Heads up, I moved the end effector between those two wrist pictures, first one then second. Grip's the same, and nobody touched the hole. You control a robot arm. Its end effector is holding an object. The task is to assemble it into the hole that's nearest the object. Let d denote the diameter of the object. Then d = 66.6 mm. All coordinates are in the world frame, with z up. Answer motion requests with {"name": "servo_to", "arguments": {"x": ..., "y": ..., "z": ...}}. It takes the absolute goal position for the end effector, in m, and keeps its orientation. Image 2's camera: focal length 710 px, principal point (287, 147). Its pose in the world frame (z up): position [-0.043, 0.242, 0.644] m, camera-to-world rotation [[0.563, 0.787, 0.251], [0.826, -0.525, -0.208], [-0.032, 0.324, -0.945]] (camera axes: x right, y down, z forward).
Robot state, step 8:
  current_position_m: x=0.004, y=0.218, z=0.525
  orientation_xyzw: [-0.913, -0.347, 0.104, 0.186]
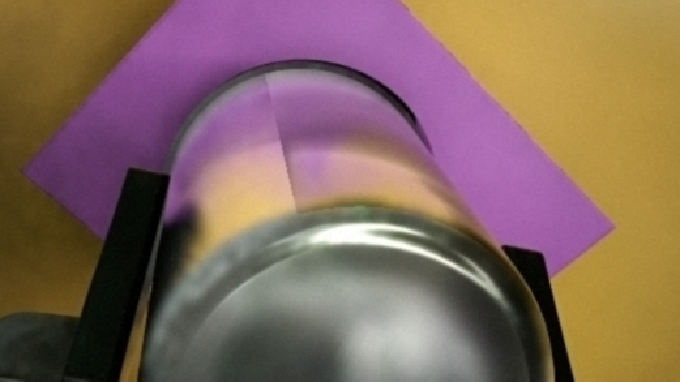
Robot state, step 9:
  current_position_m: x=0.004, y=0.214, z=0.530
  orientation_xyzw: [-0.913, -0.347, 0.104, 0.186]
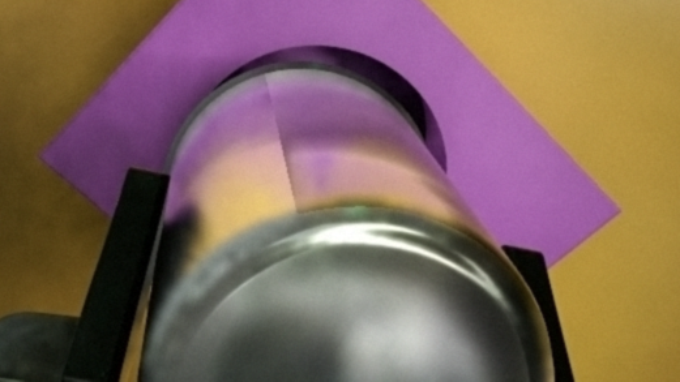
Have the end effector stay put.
{"name": "servo_to", "arguments": {"x": 0.004, "y": 0.214, "z": 0.530}}
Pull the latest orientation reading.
[-0.913, -0.347, 0.104, 0.186]
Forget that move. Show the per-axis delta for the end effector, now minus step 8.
x=0.000, y=-0.004, z=0.005
